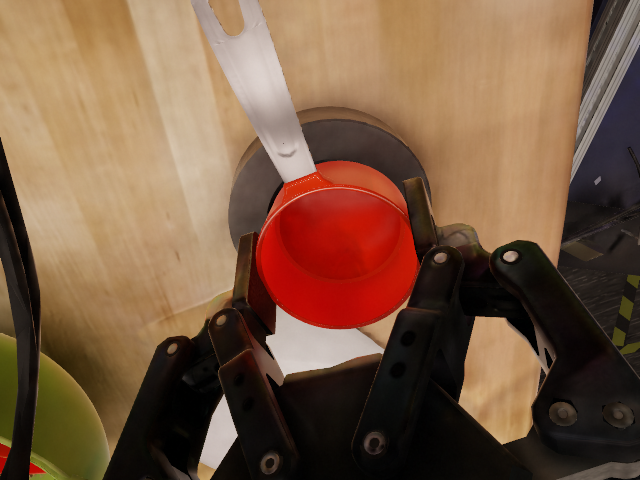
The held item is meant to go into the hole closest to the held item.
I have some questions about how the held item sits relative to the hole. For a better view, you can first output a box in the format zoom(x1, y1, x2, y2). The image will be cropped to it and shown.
zoom(160, 30, 440, 310)
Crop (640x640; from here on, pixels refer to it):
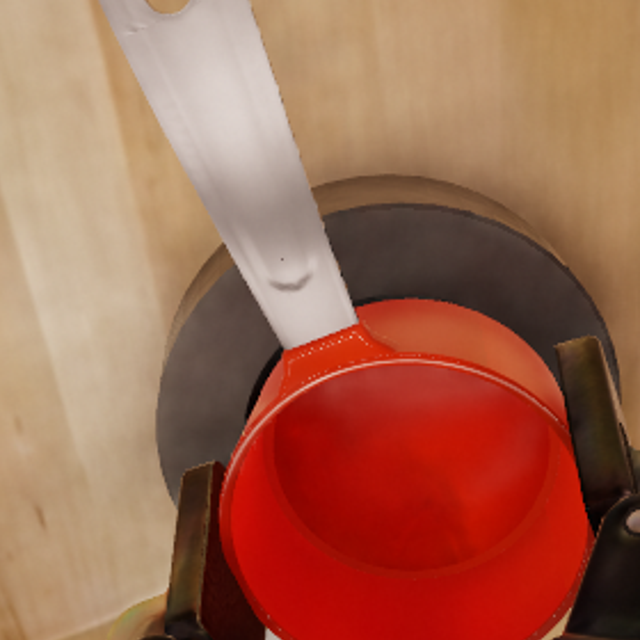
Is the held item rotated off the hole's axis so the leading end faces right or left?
Right
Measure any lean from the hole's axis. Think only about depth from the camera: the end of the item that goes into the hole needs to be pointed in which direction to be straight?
Toward the camera
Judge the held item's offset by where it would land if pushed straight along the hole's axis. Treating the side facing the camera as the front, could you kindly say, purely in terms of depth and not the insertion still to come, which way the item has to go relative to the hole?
Toward the back
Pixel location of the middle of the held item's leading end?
(410,448)
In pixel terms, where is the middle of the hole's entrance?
(392,435)
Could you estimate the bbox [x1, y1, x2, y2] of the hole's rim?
[243, 294, 538, 558]
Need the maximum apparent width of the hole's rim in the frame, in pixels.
297 px
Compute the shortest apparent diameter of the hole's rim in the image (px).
259 px
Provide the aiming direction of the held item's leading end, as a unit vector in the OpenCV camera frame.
[0.05, -0.45, 0.89]
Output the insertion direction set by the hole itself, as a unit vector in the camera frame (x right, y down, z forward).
[-0.10, -0.50, 0.86]
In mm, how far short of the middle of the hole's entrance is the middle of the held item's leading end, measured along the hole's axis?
29.1 mm
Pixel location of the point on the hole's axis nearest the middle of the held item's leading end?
(411,504)
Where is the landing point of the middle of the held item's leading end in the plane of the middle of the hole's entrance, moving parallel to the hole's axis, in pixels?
(391,383)
